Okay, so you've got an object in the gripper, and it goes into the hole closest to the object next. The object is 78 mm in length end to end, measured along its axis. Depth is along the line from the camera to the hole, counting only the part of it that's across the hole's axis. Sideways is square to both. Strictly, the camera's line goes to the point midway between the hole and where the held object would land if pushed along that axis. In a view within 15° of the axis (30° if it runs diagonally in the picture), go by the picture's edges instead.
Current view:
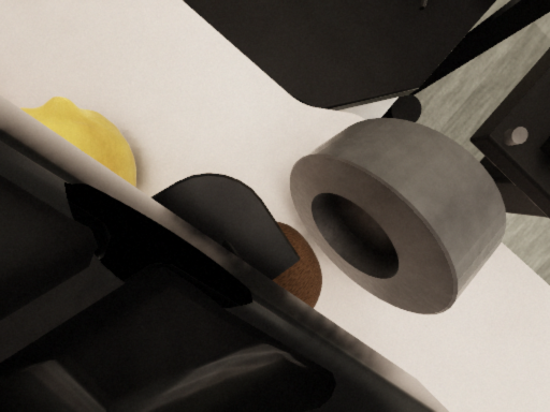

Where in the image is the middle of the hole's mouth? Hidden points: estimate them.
(347, 236)
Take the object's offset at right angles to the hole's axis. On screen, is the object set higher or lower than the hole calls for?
higher
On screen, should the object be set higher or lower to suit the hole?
lower
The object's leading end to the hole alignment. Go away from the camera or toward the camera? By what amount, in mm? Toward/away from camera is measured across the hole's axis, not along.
Toward, 2.2 mm
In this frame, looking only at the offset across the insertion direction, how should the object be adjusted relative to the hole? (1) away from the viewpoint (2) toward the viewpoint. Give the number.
2
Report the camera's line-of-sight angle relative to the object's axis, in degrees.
79.4°
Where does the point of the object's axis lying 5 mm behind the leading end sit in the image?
(300, 252)
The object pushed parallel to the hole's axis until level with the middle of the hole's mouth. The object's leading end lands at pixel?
(334, 225)
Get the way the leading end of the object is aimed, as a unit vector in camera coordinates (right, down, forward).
[0.85, -0.51, 0.15]
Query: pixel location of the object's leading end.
(308, 247)
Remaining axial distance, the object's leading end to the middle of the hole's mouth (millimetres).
19.0 mm
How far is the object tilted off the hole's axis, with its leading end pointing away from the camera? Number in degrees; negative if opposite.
-5.8
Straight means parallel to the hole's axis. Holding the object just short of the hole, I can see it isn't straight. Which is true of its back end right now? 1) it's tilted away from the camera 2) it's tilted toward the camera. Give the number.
1
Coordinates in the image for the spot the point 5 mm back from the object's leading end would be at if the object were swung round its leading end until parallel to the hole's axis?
(301, 253)
